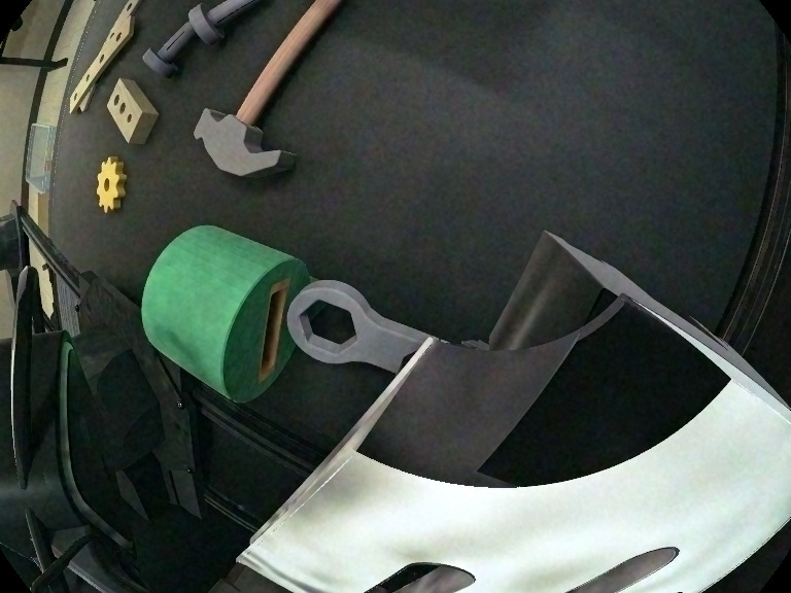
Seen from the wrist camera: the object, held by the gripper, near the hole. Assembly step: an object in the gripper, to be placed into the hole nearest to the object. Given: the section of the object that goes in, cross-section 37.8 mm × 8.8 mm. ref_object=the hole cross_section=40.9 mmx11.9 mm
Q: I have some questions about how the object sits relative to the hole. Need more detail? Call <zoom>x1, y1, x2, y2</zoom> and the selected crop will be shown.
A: <zoom>230, 190, 490, 450</zoom>
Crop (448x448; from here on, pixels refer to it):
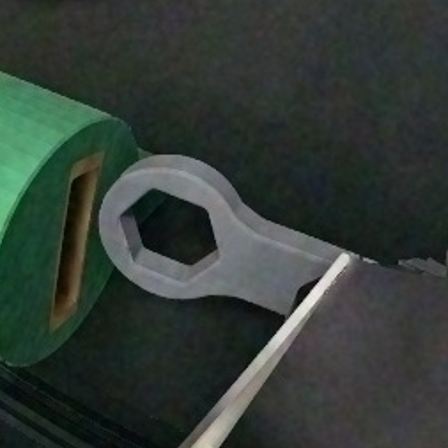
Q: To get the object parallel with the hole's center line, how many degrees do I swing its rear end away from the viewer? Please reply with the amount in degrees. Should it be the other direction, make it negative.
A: -9
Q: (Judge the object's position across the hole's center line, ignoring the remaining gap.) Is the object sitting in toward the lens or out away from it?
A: out
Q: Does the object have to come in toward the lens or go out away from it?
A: in
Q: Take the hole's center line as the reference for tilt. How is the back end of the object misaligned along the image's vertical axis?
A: Tilted up
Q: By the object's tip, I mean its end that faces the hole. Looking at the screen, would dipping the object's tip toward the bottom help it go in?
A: No
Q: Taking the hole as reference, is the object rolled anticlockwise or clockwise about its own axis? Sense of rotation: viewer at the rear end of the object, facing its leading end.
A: Anticlockwise
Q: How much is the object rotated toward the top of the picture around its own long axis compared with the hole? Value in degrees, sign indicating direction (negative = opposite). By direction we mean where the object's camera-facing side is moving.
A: -7
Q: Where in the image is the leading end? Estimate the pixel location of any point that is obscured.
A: (105, 204)
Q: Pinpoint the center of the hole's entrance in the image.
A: (73, 246)
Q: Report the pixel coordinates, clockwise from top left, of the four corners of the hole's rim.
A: (72, 179), (99, 166), (76, 301), (52, 321)
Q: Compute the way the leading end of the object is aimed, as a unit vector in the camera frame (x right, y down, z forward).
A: [-0.94, -0.35, -0.04]
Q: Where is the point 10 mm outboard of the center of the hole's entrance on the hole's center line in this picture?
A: (107, 263)
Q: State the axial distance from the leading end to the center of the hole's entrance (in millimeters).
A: 2 mm
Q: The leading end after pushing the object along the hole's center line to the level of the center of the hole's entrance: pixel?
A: (99, 201)
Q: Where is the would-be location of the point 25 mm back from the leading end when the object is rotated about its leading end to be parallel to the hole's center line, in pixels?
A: (191, 242)
